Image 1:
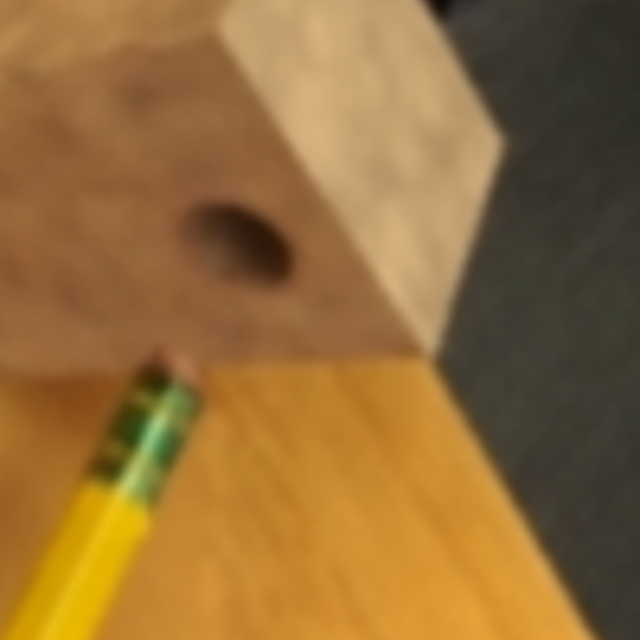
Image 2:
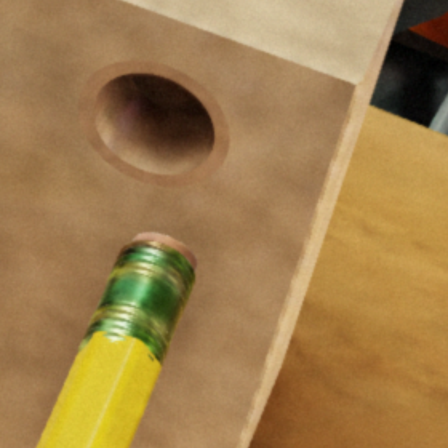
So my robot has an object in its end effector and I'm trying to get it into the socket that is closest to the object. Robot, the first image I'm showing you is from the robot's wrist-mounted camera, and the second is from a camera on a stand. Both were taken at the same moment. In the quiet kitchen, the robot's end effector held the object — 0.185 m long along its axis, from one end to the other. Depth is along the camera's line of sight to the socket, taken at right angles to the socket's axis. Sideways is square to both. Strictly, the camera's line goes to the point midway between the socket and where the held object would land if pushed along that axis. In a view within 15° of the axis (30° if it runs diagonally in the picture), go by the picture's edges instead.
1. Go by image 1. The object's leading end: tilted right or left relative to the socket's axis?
right
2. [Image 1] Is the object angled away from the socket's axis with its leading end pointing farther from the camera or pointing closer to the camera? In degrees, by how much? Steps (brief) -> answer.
Leading end at (182, 361)
30 mm back along its center line: (64, 594)
If it were straight, that would be at (78, 591)
The difference has a component of 9.0 px farther from the camera
At about 4.14 px/mm, that's 9.0 / 4.14 = 2.2 mm
Its rear end leans asin(2.2 / 30) = 4° that way, so its leading end points closer to the camera
Answer: 4° closer
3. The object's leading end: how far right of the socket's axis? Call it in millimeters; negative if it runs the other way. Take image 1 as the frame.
-0.1
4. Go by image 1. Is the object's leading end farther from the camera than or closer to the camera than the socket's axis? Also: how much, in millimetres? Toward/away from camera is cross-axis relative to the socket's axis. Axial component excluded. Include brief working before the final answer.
Image 1: leading end at (182, 361), socket at (236, 246)
Image 2: leading end at (167, 246), socket at (153, 124)
Let g be the gap along the axis, d the offset away from image 1's camera, and s the offset to the right in image 1
s ≈ -0.1 mm
In image 1 it looks 14.2 mm out along the axis: 0.8 g + 0.61 d = 14.2
In image 2 it looks 7.4 mm across the axis (right is positive): 0.81 d + 0.59 s = 7.4
Solving: g = 10.7 mm, d = 9.2 mm
Answer: 9.2 mm farther
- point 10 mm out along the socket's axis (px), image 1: (205, 313)
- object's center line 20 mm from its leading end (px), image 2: (114, 371)
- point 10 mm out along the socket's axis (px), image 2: (127, 175)
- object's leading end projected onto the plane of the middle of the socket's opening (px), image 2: (195, 189)
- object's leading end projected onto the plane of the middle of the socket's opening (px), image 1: (215, 289)
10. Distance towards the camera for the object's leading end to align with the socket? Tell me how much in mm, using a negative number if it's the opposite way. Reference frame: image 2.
+5.6
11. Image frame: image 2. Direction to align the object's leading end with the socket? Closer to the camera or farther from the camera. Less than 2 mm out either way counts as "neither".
closer
